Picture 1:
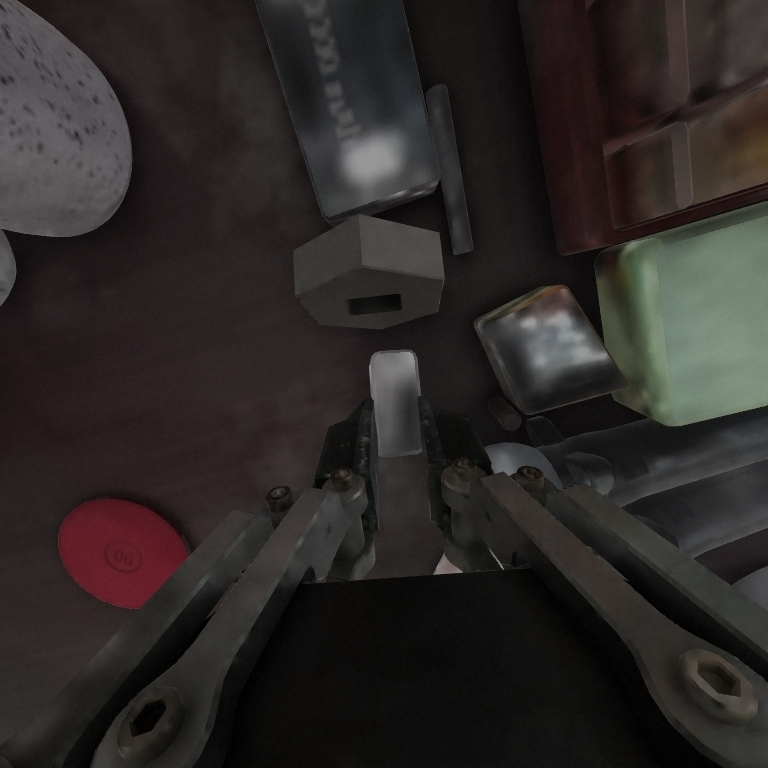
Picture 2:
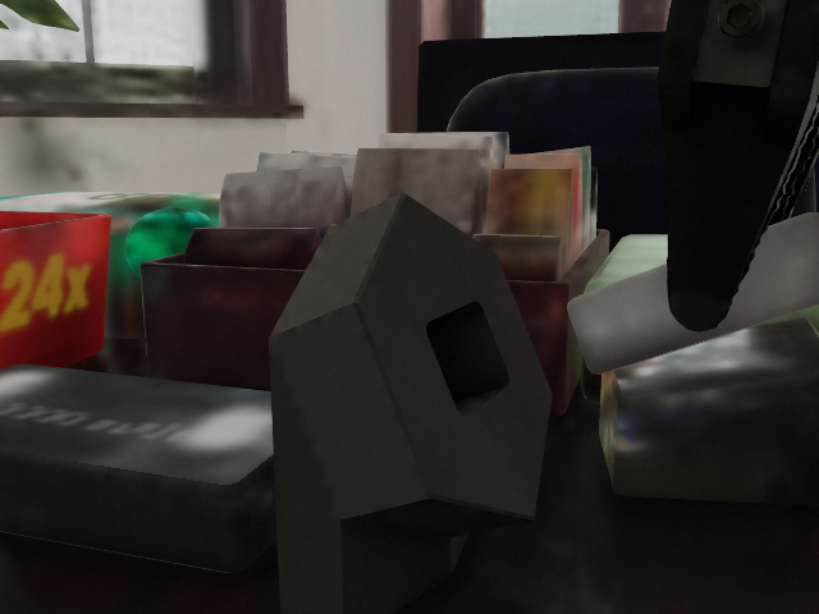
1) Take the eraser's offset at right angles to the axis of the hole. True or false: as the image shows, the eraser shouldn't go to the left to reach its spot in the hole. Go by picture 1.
False

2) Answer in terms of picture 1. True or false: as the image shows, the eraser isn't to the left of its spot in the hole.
True

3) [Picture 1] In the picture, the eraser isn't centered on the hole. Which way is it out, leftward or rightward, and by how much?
Rightward, 5.8 mm

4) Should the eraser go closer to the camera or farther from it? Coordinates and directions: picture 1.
Closer

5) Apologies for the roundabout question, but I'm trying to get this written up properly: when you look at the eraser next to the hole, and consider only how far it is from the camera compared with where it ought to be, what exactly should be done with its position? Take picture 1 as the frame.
Move it closer to the camera
